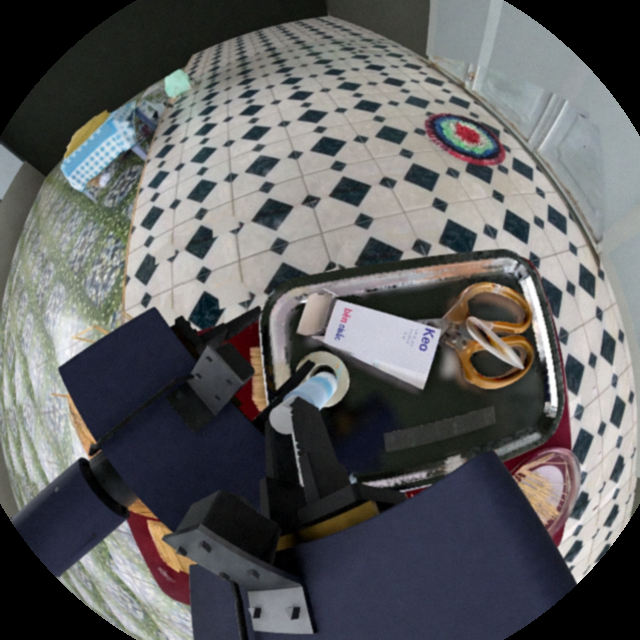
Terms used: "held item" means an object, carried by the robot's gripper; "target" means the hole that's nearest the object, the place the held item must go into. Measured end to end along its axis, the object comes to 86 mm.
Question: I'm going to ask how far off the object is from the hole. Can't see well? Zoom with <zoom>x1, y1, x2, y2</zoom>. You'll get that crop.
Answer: <zoom>270, 340, 370, 440</zoom>
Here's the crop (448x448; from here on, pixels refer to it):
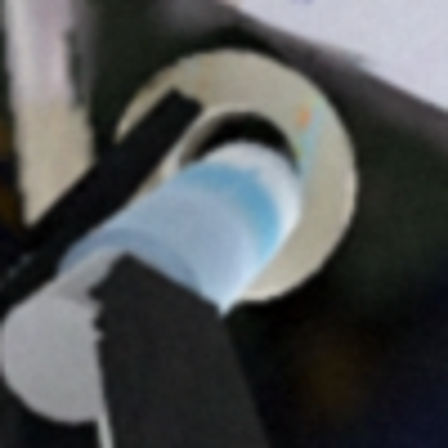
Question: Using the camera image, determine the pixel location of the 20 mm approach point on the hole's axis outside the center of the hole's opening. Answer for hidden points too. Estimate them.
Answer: (215, 176)
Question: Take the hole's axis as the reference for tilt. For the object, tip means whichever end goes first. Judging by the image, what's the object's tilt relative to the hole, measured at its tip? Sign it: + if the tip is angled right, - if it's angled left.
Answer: 8.4°
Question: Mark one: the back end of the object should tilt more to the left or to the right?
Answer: right
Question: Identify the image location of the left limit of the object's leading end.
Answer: (192, 194)
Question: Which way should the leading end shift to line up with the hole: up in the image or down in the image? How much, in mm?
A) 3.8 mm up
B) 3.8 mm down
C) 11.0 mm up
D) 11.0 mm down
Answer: A
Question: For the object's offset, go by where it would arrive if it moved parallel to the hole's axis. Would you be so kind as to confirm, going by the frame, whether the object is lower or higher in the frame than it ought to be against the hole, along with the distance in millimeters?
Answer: Lower, 3.8 mm
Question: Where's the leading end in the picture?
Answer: (246, 196)
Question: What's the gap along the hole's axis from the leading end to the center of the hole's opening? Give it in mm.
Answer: Can't tell exactly from nearly end-on: about 1 to 24 mm. A side view would settle it.
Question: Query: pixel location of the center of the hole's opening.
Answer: (229, 176)
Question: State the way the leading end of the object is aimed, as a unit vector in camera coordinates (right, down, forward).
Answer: [0.27, 0.00, 0.96]
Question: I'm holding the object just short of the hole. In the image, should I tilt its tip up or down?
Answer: Down
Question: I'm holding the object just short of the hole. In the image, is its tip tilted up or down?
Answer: Up
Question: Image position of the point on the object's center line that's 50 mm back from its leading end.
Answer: (158, 274)
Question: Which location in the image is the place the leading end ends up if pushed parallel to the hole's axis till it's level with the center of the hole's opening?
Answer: (249, 195)
